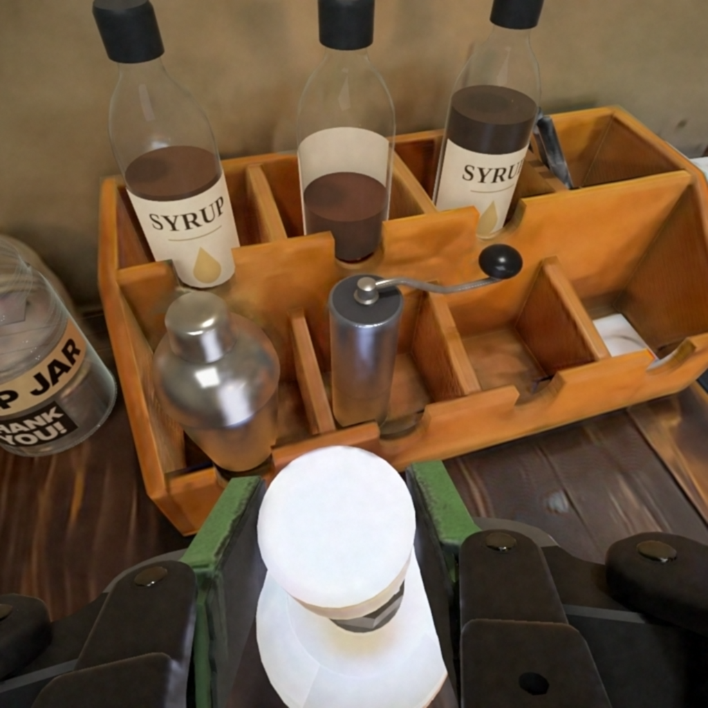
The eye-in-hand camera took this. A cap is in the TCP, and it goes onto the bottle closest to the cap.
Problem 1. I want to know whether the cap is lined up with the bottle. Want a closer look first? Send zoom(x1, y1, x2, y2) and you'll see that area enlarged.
zoom(220, 440, 470, 690)
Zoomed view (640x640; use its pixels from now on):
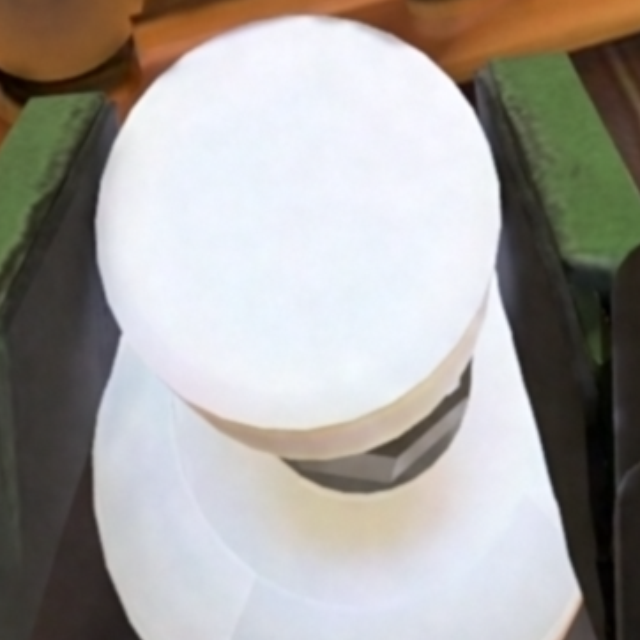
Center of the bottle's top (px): [362, 326]
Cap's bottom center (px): [315, 260]
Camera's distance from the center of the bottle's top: 15.3 cm
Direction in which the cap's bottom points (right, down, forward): [0.06, 0.58, 0.81]
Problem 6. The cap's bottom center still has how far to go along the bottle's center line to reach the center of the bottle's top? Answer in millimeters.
Hard to tell when looking along the axis: about 21 to 38 mm. A look from the side would help.
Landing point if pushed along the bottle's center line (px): [315, 341]
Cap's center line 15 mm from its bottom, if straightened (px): [314, 206]
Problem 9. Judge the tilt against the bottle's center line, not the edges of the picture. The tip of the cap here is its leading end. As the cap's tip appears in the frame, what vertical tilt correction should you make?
Tip tilted down
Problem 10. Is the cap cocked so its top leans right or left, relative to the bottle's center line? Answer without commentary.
Left
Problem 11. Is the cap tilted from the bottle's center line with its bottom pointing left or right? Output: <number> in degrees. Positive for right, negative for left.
5
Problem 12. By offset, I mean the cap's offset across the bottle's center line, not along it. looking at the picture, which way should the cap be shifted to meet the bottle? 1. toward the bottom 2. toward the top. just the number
2
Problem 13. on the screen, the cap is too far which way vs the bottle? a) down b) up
a
